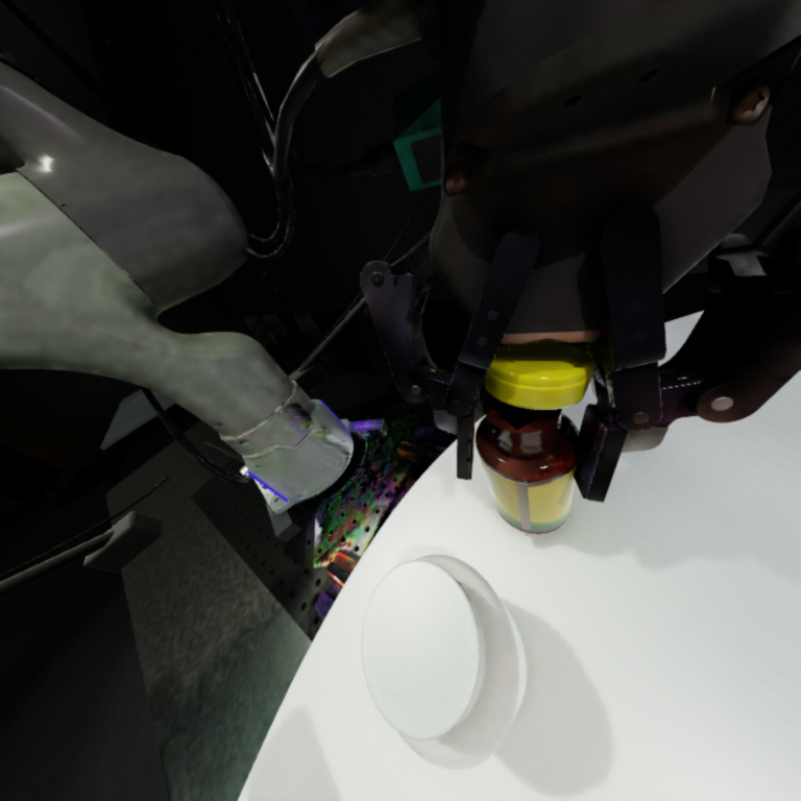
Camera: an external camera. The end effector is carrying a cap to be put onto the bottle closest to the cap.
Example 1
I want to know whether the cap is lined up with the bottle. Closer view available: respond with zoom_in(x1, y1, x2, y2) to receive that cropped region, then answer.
zoom_in(400, 300, 600, 500)
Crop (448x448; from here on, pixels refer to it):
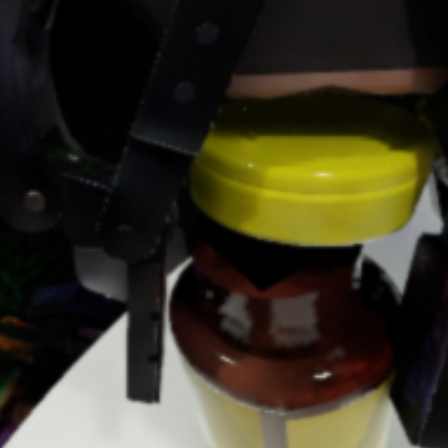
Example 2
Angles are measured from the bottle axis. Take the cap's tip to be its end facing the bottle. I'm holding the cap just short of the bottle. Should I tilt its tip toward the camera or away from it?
Away from the camera.
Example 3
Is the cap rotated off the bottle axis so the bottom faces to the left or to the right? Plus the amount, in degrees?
9.9 deg left
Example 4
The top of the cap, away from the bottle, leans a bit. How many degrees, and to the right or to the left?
9.9° to the right
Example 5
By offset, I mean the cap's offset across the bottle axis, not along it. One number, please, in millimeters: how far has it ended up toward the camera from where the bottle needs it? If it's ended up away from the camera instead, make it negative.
-4.9 mm
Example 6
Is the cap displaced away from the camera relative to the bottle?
Yes
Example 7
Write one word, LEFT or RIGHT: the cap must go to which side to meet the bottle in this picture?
LEFT
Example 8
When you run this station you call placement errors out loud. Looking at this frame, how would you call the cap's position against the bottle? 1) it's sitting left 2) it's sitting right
2
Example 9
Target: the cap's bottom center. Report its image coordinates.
[293, 190]
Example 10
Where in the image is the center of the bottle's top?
[269, 236]
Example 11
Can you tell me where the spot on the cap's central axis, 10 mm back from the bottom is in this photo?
[301, 145]
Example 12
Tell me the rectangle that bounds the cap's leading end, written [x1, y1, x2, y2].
[190, 150, 415, 246]
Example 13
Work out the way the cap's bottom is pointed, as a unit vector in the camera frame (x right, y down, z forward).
[0.14, 0.84, 0.52]
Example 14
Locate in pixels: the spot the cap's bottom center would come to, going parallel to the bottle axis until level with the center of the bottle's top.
[294, 218]
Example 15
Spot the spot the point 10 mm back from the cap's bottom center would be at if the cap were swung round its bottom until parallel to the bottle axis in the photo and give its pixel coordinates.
[291, 152]
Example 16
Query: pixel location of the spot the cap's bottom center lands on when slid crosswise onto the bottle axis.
[267, 209]
